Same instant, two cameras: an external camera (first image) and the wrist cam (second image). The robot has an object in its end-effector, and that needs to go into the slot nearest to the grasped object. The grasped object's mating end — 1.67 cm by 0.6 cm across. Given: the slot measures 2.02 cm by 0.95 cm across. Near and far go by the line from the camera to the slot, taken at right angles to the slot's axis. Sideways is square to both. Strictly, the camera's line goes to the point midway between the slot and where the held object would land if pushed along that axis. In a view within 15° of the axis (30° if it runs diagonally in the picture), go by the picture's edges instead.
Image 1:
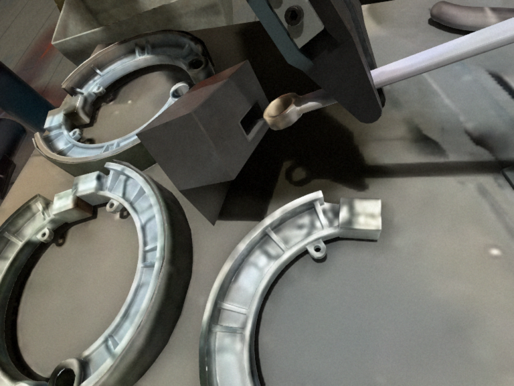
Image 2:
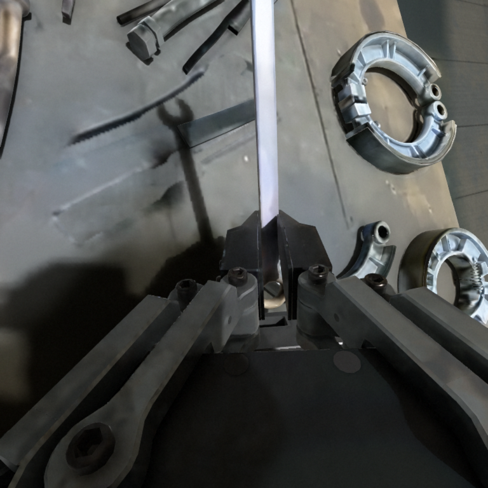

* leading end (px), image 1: [267, 116]
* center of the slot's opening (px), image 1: [253, 120]
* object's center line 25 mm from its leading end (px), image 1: [320, 98]
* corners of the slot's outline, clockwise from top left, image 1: [256, 100], [265, 118], [249, 140], [239, 122]
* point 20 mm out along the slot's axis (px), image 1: [292, 107]
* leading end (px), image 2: [270, 306]
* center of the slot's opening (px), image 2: [266, 322]
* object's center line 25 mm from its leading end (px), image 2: [269, 258]
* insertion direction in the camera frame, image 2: [0.05, 0.96, 0.26]
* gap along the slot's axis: 8.7 mm
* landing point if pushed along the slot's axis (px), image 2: [271, 322]
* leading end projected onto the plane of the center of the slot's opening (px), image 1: [251, 122]
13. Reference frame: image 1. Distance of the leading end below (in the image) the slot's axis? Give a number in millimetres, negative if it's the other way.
0.5
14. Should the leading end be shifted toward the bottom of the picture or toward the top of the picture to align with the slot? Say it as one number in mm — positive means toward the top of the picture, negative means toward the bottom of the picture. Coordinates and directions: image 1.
0.5
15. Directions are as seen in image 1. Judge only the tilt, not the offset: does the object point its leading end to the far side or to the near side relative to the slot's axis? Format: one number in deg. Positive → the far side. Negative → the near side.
0.6
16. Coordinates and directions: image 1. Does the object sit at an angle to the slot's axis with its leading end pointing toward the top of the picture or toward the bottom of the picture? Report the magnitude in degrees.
1.4° down
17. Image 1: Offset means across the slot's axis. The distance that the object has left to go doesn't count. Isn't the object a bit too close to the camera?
Yes
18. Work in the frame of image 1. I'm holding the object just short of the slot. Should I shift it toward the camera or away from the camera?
I should shift it away from the camera.
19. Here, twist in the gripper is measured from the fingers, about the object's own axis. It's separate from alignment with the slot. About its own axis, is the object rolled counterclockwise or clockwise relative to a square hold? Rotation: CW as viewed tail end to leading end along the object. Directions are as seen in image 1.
counterclockwise
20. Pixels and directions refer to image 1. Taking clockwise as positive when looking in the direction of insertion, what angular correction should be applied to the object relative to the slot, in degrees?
10.9°
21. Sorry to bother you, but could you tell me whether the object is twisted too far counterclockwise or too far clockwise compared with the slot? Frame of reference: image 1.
Counterclockwise
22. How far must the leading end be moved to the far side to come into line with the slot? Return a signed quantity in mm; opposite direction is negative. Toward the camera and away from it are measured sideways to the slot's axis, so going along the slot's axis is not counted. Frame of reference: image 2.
0.0
